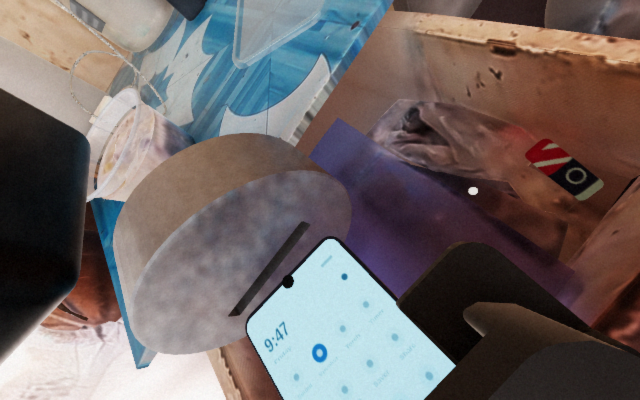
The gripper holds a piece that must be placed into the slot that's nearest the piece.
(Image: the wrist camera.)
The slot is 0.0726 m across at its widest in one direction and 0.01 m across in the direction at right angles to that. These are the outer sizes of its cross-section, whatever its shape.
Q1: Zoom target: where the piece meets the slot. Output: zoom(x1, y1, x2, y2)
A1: zoom(170, 130, 440, 400)
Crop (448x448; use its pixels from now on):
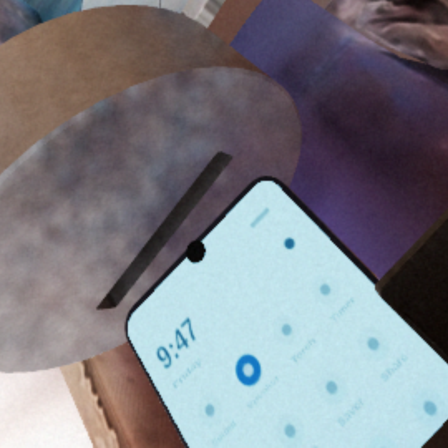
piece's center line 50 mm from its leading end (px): [296, 380]
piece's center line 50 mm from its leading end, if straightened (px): [296, 378]
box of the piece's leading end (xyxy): [121, 172, 266, 314]
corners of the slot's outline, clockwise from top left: [218, 150], [234, 156], [115, 307], [94, 310]
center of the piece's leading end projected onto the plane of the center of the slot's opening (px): [177, 219]

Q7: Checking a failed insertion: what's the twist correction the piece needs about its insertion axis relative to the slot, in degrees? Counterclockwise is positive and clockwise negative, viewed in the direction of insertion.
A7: 8°

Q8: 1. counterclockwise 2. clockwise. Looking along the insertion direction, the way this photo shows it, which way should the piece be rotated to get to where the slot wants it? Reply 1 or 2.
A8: 1

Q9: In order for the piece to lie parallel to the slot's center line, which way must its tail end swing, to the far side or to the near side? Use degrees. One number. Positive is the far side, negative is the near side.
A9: -4
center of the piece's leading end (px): [196, 244]
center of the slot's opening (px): [164, 233]
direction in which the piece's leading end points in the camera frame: [-0.62, -0.59, 0.51]
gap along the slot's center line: 12 mm
